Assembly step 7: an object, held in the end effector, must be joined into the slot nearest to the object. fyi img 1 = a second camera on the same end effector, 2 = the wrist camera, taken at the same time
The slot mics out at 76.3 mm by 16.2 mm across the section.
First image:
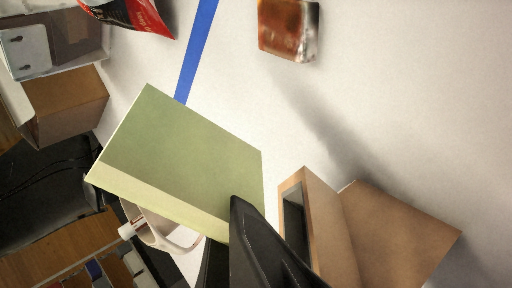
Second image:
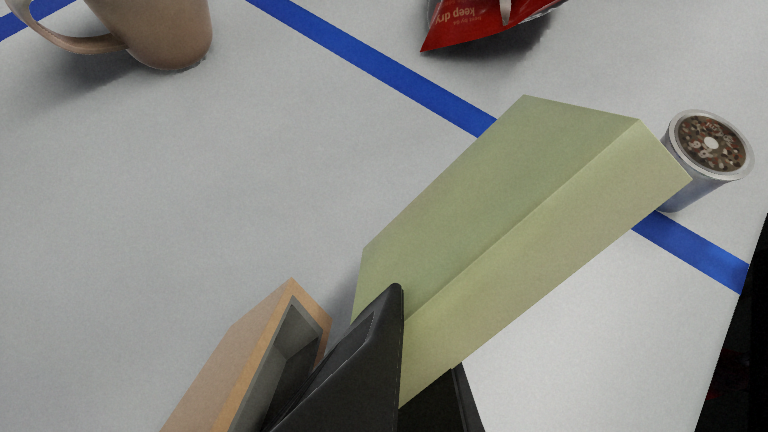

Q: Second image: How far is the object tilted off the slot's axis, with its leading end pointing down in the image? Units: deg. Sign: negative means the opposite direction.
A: 3
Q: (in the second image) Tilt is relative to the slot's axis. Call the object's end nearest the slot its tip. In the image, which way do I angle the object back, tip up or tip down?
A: Tip up
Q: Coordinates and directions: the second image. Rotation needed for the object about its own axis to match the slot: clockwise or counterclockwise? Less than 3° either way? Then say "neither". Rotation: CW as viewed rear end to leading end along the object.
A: neither
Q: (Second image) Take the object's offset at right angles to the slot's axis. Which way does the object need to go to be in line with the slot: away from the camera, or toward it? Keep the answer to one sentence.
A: It needs to go toward the camera.
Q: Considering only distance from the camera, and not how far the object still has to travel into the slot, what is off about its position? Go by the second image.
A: It is too far from the camera
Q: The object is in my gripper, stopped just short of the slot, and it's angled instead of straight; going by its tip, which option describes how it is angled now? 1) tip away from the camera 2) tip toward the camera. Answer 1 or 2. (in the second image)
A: 1
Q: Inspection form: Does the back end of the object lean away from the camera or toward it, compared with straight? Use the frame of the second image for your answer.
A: The back end leans 4° toward the camera.
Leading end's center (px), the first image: (255, 195)
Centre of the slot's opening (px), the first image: (295, 235)
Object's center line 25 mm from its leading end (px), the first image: (217, 173)
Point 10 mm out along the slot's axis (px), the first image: (283, 226)
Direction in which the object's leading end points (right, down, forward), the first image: [0.77, 0.53, 0.36]
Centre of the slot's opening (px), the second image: (282, 380)
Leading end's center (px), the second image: (371, 313)
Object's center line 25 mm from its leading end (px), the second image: (433, 260)
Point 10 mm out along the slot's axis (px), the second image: (307, 362)
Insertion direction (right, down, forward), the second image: [-0.77, 0.62, 0.18]
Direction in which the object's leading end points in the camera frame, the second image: [-0.72, 0.65, 0.24]
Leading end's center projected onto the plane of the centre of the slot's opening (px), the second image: (290, 374)
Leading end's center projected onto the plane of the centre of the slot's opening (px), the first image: (297, 226)
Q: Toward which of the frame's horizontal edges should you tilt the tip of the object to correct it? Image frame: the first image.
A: Toward the bottom edge
